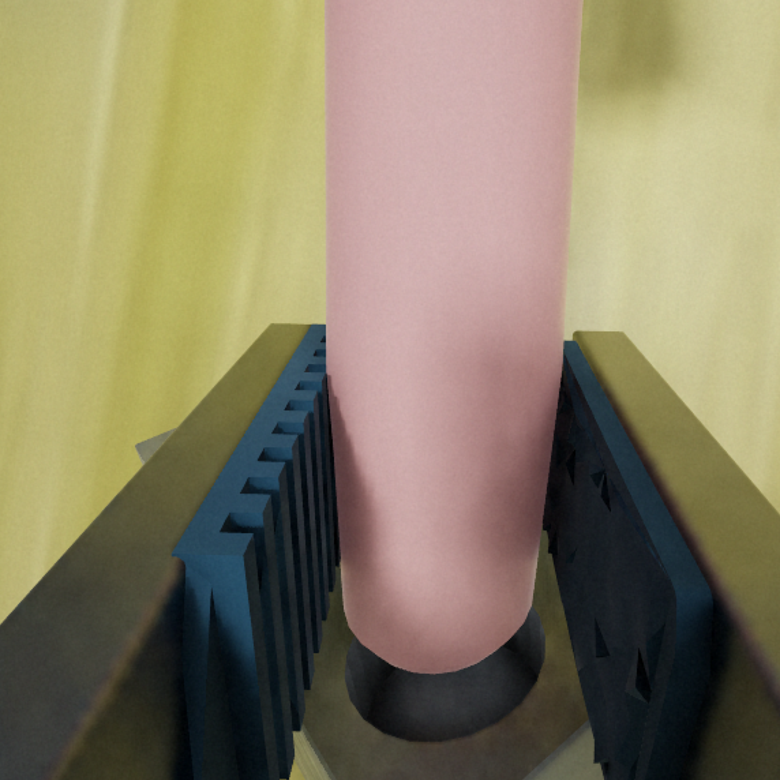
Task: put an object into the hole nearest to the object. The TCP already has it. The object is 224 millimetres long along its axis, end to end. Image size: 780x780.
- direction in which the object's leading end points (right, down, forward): [0.00, 0.89, 0.45]
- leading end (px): (438, 610)
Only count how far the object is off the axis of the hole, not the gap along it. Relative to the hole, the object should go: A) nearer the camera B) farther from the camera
A
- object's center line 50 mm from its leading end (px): (443, 212)
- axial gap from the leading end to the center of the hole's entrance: 4 mm
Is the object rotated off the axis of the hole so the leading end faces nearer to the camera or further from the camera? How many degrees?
0°
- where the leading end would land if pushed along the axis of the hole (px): (442, 634)
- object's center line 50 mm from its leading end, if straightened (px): (376, 218)
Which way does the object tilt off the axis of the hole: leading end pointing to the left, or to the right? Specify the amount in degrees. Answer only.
left, 7°
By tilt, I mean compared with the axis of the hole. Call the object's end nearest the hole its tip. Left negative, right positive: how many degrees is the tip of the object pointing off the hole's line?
-7°
